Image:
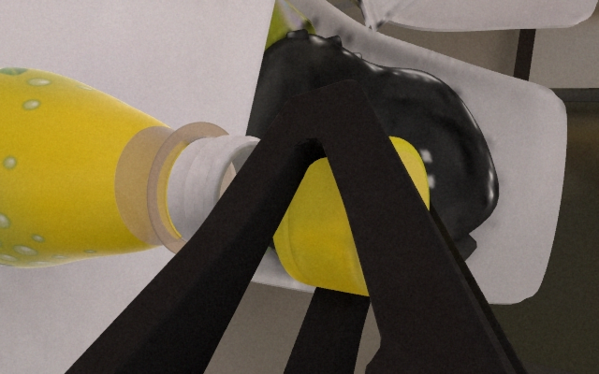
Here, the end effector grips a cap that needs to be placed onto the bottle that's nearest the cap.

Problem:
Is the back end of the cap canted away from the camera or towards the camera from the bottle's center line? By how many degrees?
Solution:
1° towards

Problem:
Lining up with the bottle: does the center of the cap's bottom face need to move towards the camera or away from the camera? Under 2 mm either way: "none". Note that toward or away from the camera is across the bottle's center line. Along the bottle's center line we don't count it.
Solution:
away

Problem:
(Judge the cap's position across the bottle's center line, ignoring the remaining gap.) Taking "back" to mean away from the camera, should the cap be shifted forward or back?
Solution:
back

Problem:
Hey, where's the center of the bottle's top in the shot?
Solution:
(252, 196)

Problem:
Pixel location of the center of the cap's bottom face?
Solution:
(318, 206)

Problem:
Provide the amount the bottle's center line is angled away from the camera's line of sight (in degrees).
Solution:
51

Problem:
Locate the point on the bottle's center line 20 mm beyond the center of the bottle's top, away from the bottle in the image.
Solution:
(328, 206)

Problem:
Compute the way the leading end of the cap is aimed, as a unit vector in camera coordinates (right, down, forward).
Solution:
[-0.80, -0.11, 0.59]

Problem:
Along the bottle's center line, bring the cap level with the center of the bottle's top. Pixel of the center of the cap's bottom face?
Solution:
(245, 197)

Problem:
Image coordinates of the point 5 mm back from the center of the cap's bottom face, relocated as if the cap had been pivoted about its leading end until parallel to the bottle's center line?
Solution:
(339, 209)
